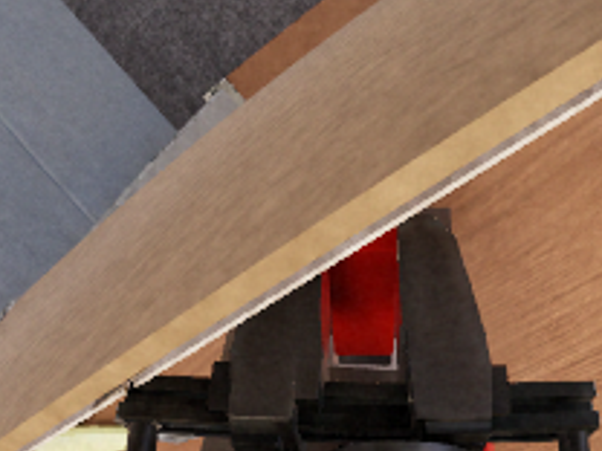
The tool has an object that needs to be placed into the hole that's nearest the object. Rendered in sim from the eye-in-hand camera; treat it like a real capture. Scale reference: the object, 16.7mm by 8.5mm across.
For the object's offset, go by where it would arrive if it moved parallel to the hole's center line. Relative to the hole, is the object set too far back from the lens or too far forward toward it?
Too far forward toward the lens, 4.2 mm.

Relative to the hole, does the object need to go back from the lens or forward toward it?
Back from the lens, 4.2 mm.

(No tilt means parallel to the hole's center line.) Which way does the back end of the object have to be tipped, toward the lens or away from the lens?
Away from the lens

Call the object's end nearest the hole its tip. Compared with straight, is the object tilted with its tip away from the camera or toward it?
It's tilted with its tip away from the camera.

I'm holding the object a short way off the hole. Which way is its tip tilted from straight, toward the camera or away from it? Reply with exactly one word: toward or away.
away
